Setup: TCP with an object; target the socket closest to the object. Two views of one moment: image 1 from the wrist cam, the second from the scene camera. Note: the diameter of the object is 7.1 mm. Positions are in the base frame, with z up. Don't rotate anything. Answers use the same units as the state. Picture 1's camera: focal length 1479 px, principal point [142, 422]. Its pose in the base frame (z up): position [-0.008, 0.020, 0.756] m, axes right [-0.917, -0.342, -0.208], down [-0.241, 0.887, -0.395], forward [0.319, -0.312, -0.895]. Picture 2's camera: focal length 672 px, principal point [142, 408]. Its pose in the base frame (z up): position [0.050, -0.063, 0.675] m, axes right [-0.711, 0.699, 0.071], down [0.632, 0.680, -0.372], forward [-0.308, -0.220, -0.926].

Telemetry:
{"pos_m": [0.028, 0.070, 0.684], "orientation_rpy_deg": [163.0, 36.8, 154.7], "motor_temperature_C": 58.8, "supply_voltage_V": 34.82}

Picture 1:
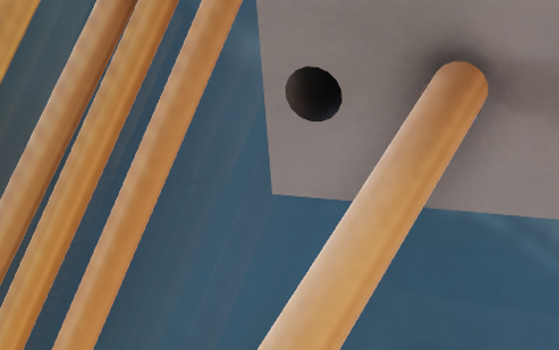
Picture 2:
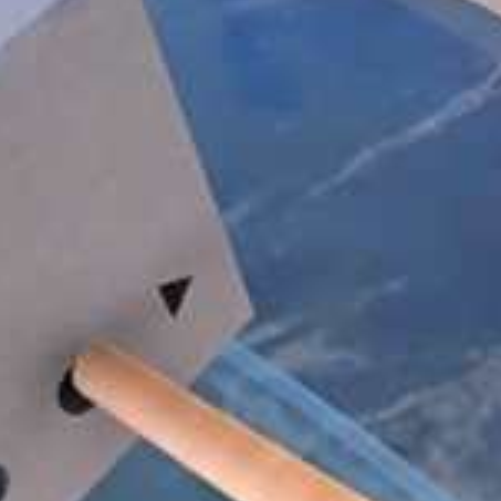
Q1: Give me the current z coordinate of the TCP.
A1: 0.684 m

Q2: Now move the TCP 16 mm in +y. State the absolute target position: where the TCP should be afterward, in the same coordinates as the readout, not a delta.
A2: [0.028, 0.086, 0.684]
